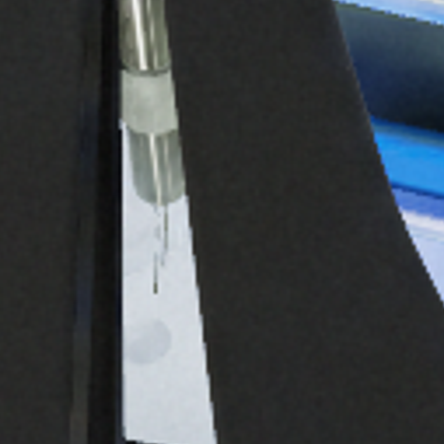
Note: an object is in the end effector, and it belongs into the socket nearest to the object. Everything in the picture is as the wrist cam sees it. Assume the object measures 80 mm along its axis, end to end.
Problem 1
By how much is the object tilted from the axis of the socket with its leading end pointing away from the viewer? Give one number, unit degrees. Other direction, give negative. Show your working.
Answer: If it were straight, the object would be seen about 32° from end-on
It's seen about 31° from end-on
Its back end leans 32 - 31 = 1° toward the viewer, so its leading end points away from the viewer
Answer: +1
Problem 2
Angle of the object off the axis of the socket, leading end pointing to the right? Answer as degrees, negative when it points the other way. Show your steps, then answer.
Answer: Leading end at (160, 279)
20 mm back along its center line: (141, 102)
If it were straight, that would be at (133, 97)
The difference has a component of 7.5 px to the right
At about 17.37 px/mm, that's 7.5 / 17.37 = 0.4 mm
Its back end leans asin(0.4 / 20) = 1° that way, so its leading end points to the left
Answer: -1
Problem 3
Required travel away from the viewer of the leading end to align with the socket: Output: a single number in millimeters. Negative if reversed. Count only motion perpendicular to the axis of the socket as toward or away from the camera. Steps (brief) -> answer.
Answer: Leading end at (160, 279), socket at (143, 342)
Gap along the axis ≈ 2.9 mm
Pushed straight in, it lands at (163, 302)
Its miss has a component of 36.3 px away from the viewer
Scale that way ≈ 13.39 px/mm
Offset = 36.3 / 13.39 = 2.7 mm
Answer: -2.7
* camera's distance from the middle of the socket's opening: 15.7 cm
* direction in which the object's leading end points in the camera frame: [0.04, 0.60, 0.80]
